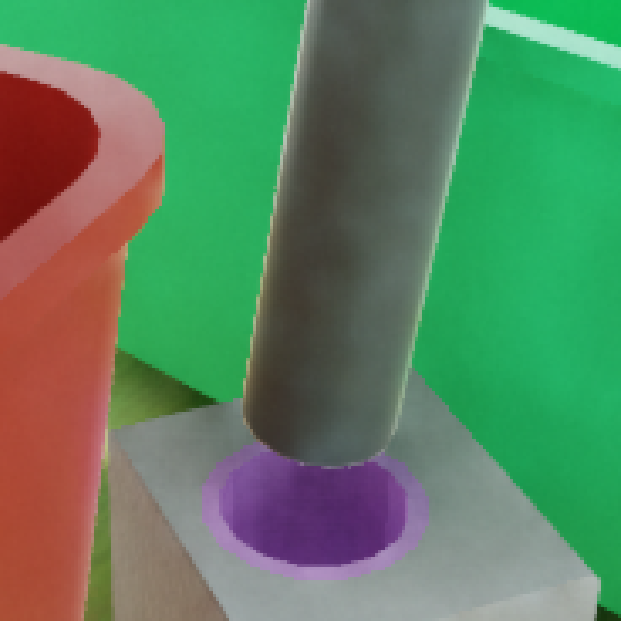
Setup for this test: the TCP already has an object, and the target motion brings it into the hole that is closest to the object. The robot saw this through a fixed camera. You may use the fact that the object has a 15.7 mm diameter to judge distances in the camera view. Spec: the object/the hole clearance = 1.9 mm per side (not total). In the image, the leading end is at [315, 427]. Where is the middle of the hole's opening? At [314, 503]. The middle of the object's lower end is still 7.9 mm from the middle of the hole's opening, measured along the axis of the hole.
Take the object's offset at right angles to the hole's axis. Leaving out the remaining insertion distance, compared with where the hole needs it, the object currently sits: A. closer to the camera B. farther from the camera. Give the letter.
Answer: B
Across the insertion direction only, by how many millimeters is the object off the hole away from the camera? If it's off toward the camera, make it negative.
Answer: +2.6 mm
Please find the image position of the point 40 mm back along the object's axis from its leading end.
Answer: [381, 82]
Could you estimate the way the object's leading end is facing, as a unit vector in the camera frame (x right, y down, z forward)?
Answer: [-0.08, 0.85, 0.52]
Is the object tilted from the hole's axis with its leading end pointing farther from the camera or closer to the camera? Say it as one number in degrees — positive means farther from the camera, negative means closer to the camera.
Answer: -1
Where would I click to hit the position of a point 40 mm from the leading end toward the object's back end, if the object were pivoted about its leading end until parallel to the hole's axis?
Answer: [329, 81]
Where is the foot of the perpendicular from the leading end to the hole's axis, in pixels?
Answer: [316, 443]
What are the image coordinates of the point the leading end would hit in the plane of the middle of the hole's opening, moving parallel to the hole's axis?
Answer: [313, 488]
